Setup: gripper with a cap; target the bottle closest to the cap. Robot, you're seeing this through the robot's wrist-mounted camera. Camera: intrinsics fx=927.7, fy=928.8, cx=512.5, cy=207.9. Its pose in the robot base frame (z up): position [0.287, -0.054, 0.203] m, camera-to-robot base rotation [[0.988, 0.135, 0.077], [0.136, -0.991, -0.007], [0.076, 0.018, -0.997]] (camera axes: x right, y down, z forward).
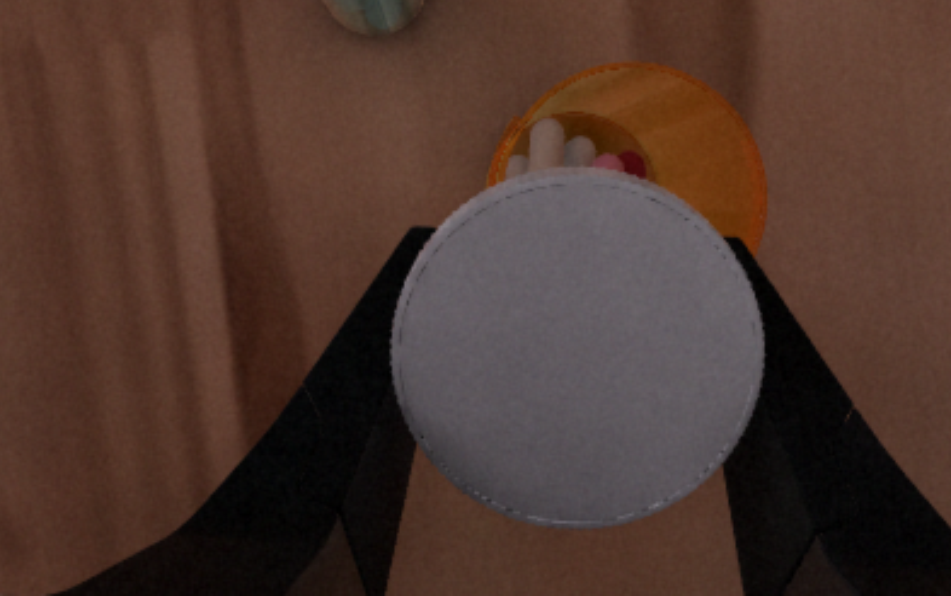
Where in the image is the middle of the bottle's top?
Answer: x=633, y=199
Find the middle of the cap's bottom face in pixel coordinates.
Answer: x=574, y=342
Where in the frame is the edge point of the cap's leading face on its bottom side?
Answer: x=573, y=507
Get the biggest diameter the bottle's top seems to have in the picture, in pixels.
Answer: 278
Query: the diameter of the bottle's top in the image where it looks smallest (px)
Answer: 268
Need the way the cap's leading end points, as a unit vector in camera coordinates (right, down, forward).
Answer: [0.03, -0.19, 0.98]
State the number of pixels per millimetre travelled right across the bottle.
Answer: 6.6
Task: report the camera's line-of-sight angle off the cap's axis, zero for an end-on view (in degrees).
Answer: 20
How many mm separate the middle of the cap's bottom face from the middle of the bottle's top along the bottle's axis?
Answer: Unclear when looking along the axis: roughly 8 to 23 mm. A side view would help.
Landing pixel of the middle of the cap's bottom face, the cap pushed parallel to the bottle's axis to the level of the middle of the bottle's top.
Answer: x=556, y=321
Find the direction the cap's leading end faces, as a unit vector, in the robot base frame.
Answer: [0.08, 0.19, -0.98]
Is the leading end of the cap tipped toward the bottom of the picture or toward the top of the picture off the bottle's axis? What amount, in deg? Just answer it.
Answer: 10° up
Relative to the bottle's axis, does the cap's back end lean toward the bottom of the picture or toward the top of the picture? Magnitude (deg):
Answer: 10° down
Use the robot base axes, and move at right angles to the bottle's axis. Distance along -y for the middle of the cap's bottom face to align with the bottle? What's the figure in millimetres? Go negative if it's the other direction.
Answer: -19.6
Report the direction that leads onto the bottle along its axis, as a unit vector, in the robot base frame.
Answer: [0.00, 0.00, -1.00]
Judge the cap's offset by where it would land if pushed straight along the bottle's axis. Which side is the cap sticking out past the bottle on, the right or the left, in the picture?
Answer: left
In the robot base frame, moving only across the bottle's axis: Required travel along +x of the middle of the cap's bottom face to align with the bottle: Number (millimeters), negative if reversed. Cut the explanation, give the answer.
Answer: 9.1
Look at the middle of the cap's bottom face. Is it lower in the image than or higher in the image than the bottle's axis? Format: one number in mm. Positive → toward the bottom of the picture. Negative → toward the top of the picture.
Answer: 18.2
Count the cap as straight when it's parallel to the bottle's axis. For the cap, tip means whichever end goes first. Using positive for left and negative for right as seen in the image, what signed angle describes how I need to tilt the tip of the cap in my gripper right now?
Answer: 6°
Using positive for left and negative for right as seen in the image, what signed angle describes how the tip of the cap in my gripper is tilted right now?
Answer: -6°
